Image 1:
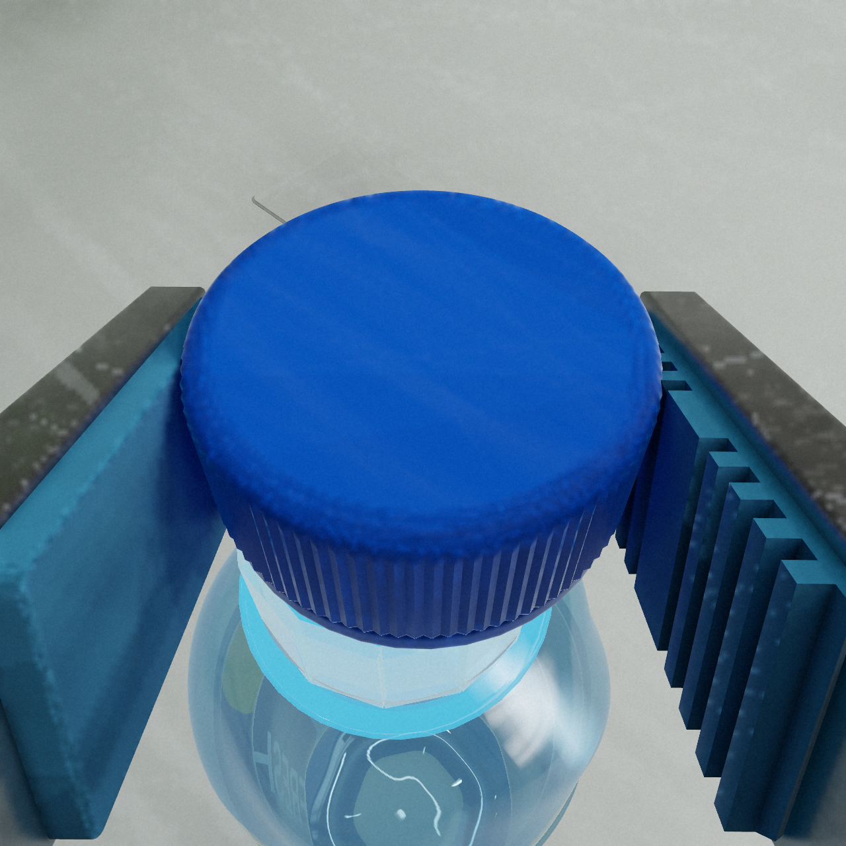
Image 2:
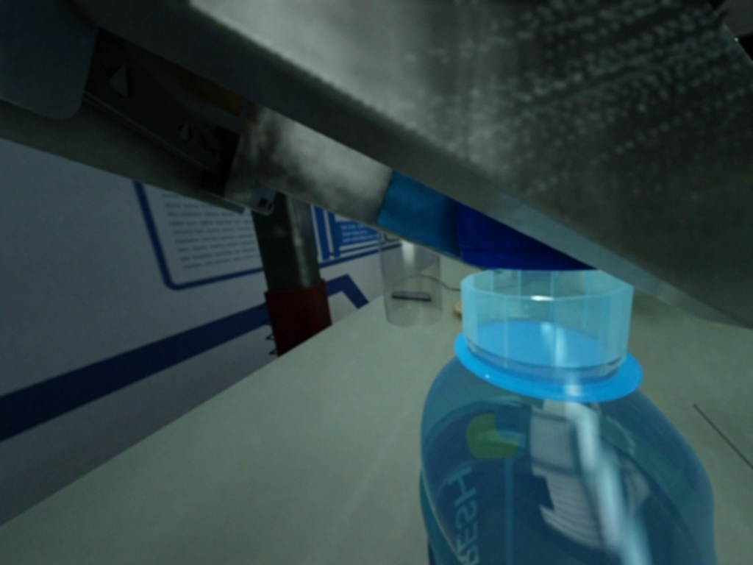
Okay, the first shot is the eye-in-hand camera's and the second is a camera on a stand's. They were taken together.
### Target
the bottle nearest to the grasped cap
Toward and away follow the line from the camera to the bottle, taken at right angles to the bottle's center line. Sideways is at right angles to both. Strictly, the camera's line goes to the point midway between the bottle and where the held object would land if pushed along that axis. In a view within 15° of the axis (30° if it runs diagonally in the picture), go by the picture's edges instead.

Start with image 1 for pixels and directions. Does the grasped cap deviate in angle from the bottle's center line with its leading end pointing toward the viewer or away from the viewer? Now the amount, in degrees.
1 deg toward
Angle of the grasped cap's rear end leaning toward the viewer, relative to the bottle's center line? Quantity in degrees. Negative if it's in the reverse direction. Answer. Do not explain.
-1
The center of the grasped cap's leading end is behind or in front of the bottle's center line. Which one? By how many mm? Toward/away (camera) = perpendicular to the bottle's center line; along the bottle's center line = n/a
0.8 mm behind
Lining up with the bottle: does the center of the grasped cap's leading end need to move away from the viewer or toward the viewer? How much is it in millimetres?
0.8 mm toward
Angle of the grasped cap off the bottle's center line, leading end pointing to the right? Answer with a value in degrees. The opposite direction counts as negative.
0
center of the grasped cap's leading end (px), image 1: [421, 464]
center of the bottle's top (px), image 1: [392, 500]
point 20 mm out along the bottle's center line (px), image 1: [387, 389]
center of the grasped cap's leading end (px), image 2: [548, 257]
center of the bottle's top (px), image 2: [533, 279]
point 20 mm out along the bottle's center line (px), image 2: [535, 199]
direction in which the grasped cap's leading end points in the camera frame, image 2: [0.09, 0.98, 0.20]
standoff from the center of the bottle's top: 6.0 mm
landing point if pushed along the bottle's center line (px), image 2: [547, 280]
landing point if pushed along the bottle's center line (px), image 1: [420, 493]
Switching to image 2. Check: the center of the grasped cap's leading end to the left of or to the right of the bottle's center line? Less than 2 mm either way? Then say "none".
right
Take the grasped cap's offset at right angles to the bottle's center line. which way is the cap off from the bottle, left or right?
right
